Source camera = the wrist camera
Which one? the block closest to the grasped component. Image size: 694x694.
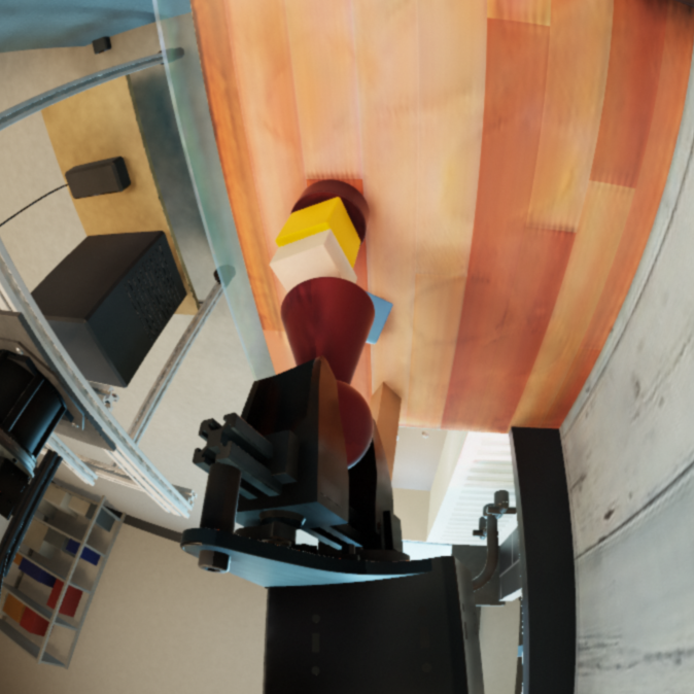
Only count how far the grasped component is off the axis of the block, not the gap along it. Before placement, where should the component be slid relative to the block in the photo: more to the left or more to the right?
It should be slid more to the left.
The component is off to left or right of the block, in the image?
Right
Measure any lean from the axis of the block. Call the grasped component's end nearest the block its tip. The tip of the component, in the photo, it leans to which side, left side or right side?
left
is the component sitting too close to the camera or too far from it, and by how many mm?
too far from the camera, 2.6 mm
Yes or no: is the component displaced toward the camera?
No
